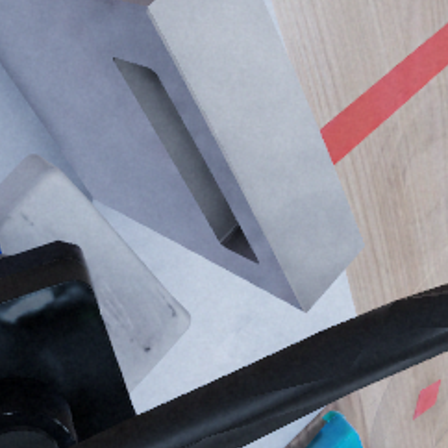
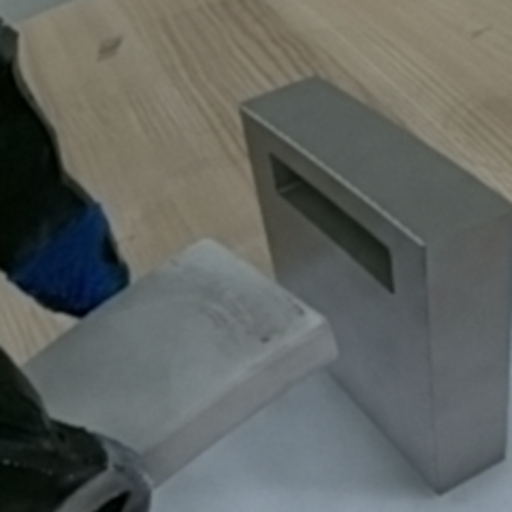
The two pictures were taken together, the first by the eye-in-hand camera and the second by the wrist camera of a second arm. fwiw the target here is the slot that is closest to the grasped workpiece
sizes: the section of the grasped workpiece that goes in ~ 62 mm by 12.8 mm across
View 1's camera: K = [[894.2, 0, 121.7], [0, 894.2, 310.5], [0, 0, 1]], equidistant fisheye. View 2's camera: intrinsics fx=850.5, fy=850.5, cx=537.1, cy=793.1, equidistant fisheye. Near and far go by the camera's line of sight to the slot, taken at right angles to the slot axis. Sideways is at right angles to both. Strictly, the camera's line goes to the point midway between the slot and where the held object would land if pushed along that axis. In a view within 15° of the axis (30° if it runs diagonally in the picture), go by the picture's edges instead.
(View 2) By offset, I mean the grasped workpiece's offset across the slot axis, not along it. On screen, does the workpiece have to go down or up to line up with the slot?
Up

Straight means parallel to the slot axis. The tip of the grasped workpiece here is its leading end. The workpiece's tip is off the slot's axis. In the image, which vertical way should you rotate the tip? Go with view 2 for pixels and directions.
Down
